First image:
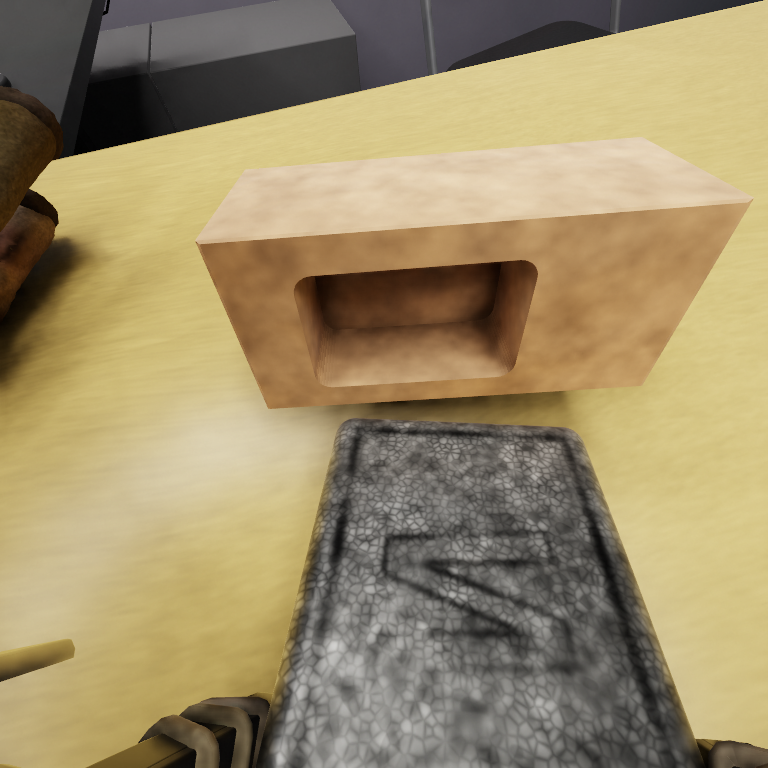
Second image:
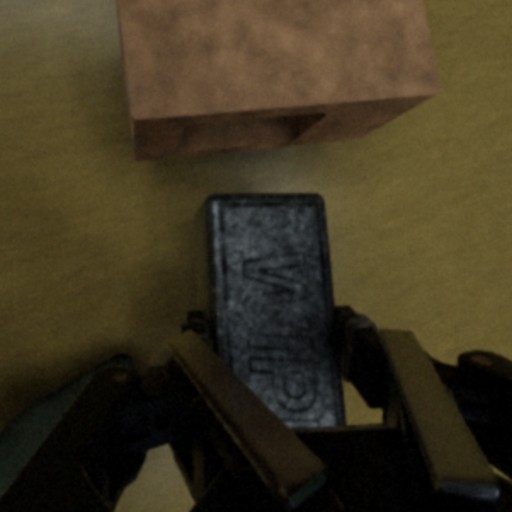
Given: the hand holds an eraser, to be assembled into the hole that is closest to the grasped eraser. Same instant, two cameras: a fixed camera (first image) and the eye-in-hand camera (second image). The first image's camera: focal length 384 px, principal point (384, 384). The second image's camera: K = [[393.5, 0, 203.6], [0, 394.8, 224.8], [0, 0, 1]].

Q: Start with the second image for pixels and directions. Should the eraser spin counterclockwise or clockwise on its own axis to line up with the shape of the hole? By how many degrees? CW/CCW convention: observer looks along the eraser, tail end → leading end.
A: Counterclockwise, 2°
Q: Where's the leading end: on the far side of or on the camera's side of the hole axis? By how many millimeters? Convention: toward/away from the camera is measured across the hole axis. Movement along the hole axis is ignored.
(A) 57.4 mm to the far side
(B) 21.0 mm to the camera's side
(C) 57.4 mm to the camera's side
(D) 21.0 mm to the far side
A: D
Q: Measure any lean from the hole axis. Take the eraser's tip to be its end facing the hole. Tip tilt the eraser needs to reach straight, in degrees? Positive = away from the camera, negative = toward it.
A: -5°
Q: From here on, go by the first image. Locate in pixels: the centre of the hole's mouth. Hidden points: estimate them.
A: (414, 332)
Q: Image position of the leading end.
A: (449, 460)
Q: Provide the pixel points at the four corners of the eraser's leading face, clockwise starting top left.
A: (341, 411), (575, 422), (540, 500), (353, 489)
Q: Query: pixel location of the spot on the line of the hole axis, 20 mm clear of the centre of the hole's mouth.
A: (422, 394)
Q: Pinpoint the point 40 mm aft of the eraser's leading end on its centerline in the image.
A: (459, 668)
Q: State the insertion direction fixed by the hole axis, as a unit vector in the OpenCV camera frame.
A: [-0.02, -0.72, 0.70]
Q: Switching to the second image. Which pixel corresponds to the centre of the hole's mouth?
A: (246, 134)
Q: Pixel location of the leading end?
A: (255, 199)
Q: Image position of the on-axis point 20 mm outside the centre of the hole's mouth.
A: (254, 185)
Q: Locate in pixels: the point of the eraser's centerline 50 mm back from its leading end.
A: (264, 318)
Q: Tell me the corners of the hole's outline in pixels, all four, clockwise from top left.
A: (183, 125), (330, 112), (293, 141), (174, 153)
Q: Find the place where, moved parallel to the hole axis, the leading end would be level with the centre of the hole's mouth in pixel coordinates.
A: (247, 147)
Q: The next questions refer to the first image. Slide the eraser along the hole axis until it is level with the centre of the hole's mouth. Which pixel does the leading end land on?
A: (437, 388)
